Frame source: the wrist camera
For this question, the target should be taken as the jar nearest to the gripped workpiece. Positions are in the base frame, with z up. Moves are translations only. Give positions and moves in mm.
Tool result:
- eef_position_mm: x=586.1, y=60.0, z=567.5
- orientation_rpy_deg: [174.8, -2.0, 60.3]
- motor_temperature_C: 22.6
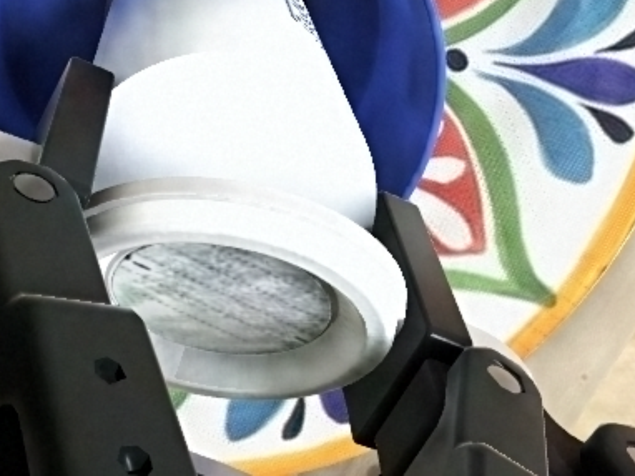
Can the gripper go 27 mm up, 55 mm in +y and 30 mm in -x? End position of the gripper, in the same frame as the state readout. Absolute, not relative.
x=556.1, y=115.0, z=594.5
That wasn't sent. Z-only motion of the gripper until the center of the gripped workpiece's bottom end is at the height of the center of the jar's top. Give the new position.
x=586.1, y=60.0, z=550.9
